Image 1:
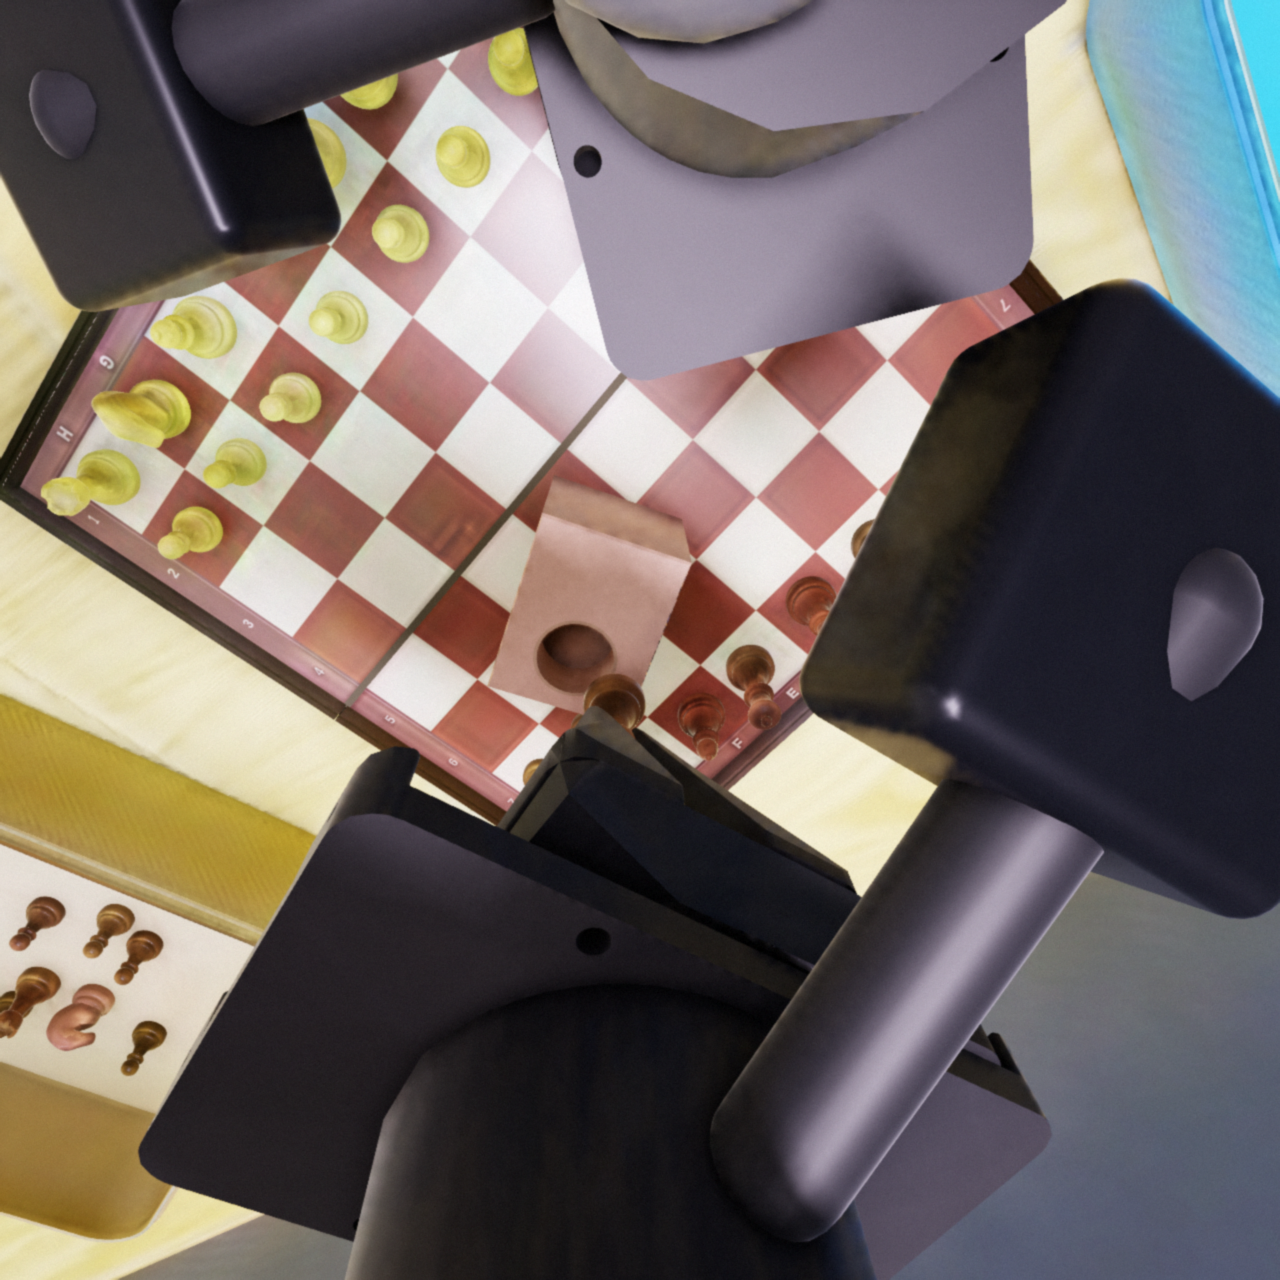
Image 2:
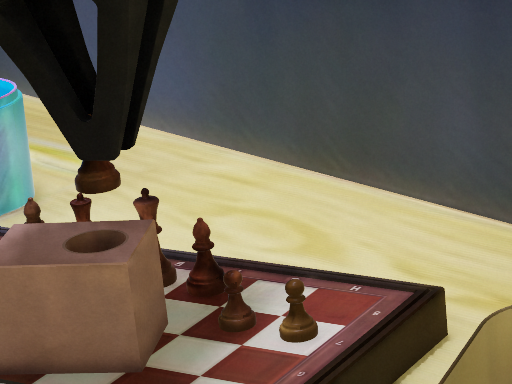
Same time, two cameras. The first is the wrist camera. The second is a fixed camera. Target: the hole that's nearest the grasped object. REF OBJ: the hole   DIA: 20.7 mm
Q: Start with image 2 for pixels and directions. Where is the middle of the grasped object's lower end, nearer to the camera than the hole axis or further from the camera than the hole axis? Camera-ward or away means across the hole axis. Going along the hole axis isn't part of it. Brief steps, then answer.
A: Image 2: leading end at x=98, y=186, hole at x=95, y=241
Image 1: leading end at x=614, y=699, hole at x=575, y=659
Let g be the gap along the axis, d the offset away from image 2's camera, and s the offset to the right in image 2
s ≈ 3.5 mm
In image 2 it looks 18.1 mm out along the axis: 0.94 g + 0.35 d = 18.1
In image 1 it looks 11.0 mm across the axis (right is positive): 0.99 d + 0.1 s = 11.0
Solving: g = 15.2 mm, d = 10.8 mm
Final answer: Further
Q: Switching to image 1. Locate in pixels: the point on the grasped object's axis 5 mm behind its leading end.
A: x=614, y=709
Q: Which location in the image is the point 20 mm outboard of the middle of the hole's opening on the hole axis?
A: x=570, y=695
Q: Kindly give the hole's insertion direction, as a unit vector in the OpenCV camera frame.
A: [-0.02, -0.42, 0.91]
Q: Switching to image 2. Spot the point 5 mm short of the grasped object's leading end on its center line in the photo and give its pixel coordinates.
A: x=96, y=172
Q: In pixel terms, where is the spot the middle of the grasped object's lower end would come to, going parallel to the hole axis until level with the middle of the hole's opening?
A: x=104, y=229
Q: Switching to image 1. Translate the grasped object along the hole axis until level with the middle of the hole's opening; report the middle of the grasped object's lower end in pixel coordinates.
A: x=614, y=672
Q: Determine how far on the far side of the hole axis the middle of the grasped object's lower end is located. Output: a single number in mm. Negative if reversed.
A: 3.0
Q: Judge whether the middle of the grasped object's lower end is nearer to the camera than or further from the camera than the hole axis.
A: Further
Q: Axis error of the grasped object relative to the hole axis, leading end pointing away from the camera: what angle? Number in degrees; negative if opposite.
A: 0
